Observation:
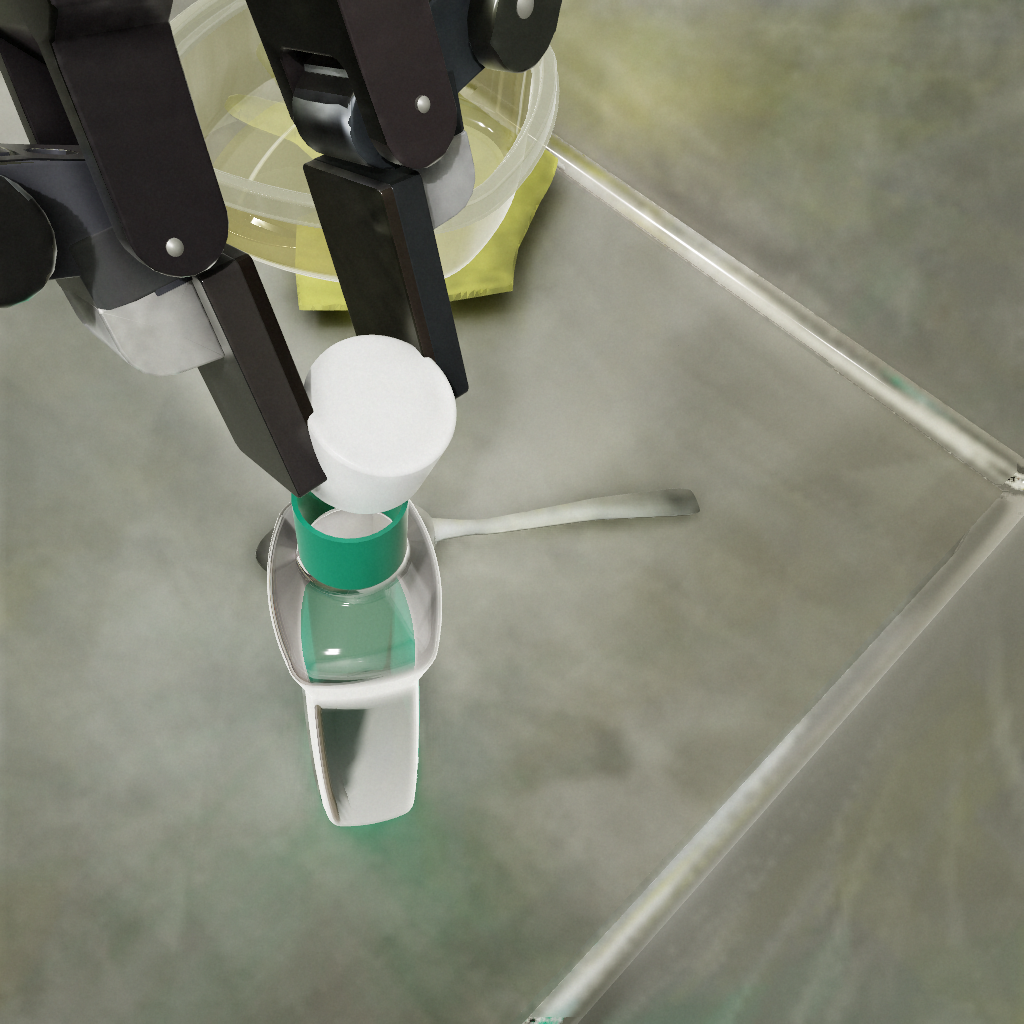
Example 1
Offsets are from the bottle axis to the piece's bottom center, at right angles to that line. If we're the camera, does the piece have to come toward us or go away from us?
toward us

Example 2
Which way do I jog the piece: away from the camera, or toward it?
toward

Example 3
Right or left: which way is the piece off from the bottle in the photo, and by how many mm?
Right, 2.2 mm

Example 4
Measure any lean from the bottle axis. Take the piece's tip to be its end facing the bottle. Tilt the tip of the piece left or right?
Right

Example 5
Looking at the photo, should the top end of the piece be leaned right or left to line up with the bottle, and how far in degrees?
Left, 10°

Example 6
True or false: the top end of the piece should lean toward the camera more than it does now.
False

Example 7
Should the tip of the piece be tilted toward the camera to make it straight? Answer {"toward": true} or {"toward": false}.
{"toward": true}
